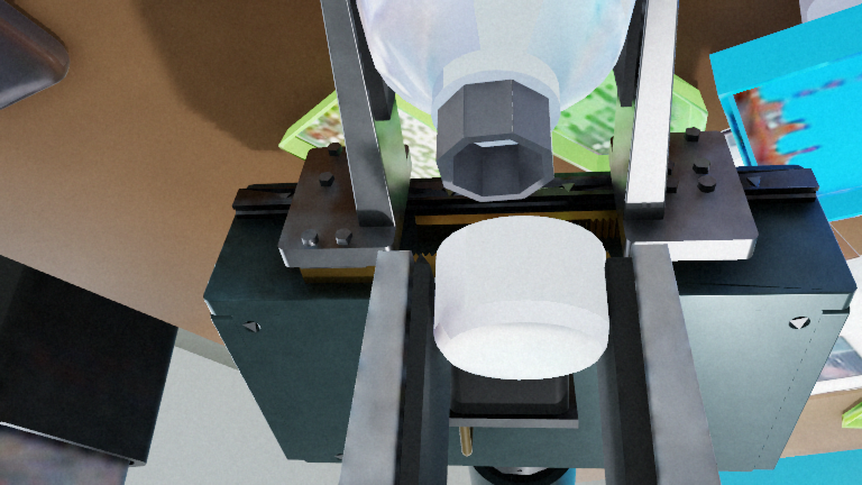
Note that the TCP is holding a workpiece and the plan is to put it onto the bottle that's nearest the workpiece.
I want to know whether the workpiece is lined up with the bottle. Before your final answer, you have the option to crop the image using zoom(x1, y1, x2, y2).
zoom(280, 70, 660, 450)
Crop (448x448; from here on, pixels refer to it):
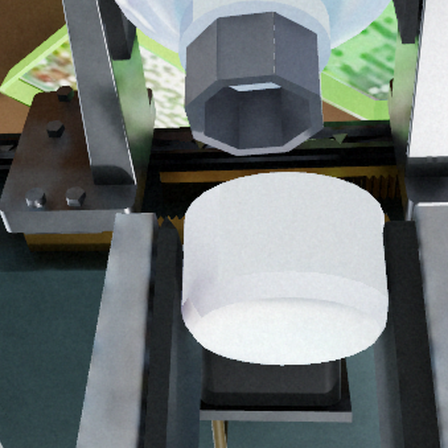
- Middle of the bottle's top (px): (254, 118)
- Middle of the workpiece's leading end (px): (282, 224)
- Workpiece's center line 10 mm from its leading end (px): (285, 307)
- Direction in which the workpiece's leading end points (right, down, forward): [0.04, -0.87, 0.50]
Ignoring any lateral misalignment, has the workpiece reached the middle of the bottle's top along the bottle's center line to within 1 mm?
No
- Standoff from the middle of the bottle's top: 14 mm
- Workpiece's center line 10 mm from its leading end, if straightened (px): (284, 308)
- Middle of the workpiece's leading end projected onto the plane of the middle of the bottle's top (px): (280, 119)
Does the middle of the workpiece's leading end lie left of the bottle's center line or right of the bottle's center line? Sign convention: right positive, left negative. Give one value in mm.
3
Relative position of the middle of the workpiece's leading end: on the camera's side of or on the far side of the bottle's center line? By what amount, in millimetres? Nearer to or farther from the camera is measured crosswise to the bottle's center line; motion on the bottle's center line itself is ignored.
0 mm
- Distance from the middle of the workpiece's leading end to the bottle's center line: 3 mm
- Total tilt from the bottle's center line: 1°
